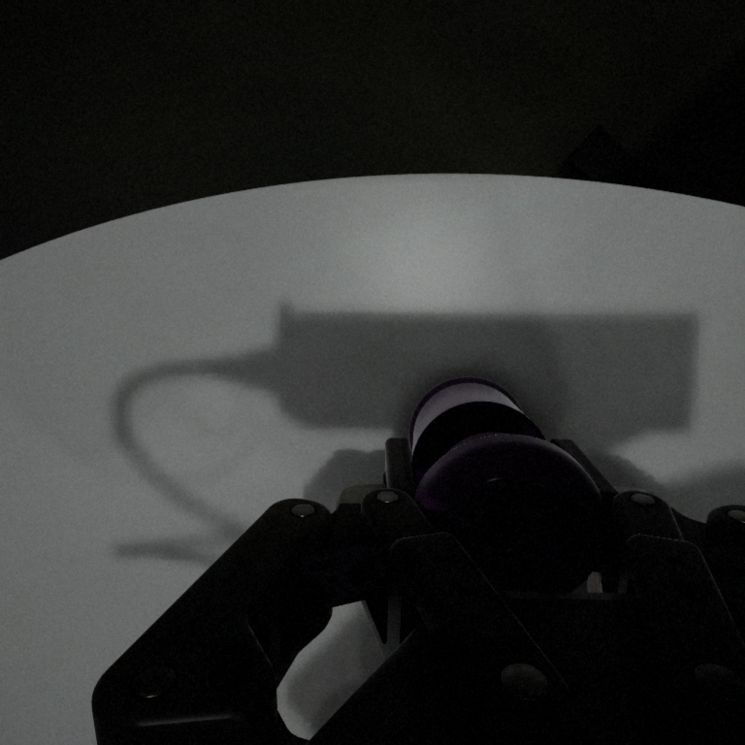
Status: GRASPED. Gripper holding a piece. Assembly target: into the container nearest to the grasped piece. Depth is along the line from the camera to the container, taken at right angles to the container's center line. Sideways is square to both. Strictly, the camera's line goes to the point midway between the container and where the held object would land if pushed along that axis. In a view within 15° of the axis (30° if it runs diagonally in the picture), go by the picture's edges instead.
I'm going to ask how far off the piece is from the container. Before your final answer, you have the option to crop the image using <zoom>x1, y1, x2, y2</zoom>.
<zoom>300, 360, 570, 630</zoom>
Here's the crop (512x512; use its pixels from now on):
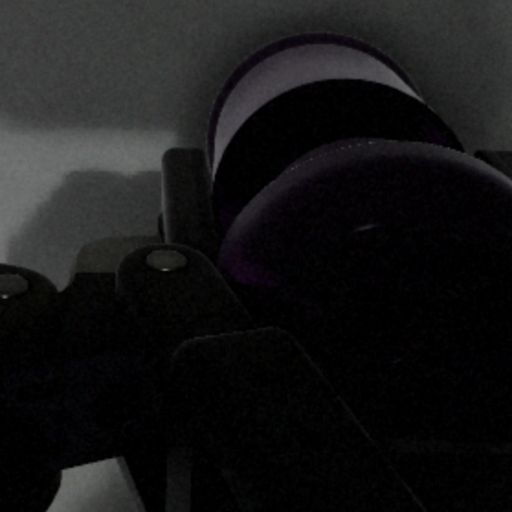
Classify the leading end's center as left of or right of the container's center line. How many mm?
right, 1.1 mm
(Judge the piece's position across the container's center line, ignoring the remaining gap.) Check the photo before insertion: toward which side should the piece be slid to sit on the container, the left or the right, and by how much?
The left, 1.1 mm
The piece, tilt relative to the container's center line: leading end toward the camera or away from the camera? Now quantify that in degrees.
toward, 14°
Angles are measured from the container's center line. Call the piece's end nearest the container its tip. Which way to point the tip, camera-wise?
Away from the camera.
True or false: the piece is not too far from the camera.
True
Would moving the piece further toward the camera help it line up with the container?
No
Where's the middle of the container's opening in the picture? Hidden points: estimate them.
(343, 210)
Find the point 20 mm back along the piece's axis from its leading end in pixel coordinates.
(386, 309)
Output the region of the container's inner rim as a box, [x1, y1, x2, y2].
[220, 88, 469, 329]
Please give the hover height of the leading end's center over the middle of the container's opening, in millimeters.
16.1 mm
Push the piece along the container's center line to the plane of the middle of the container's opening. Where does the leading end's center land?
(346, 199)
